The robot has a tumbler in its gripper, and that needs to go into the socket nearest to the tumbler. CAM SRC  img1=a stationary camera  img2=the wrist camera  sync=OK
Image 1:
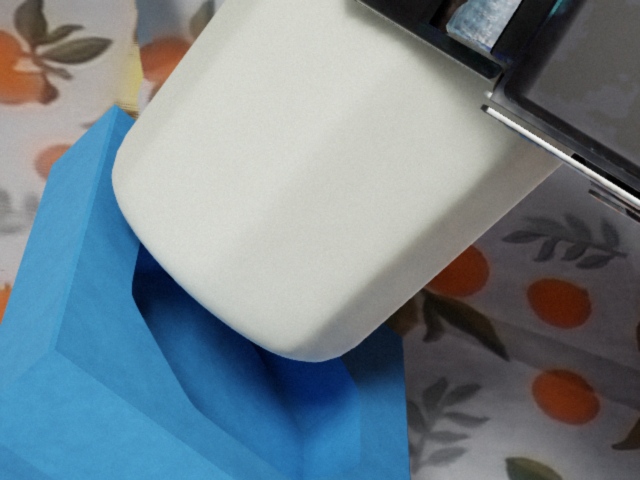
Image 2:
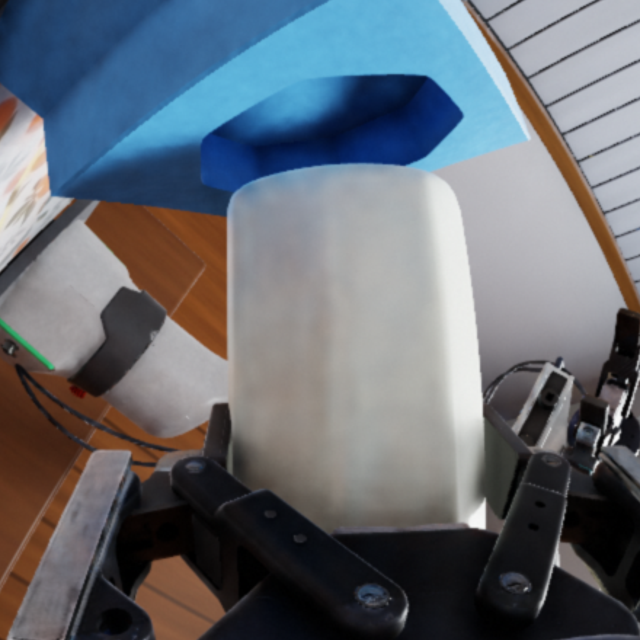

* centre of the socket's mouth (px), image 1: [252, 345]
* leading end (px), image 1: [218, 264]
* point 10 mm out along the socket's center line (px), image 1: [283, 320]
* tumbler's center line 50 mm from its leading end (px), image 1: [367, 102]
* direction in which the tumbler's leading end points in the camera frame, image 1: [-0.66, 0.71, 0.24]
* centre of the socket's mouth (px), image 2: [330, 145]
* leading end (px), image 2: [338, 189]
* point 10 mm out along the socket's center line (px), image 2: [340, 179]
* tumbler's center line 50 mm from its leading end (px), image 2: [350, 355]
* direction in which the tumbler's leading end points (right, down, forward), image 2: [-0.08, -0.98, -0.20]
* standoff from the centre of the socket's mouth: 6 mm
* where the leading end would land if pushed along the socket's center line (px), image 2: [333, 171]
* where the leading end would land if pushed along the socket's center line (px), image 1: [201, 279]
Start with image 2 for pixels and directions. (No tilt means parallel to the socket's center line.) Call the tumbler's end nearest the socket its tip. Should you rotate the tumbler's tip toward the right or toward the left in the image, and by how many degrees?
Toward the left, 9°
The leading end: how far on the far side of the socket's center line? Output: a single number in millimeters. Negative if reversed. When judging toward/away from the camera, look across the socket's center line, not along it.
19
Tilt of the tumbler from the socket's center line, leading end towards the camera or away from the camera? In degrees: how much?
towards, 7 degrees
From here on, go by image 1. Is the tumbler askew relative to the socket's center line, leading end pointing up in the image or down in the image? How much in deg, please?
down, 6 degrees
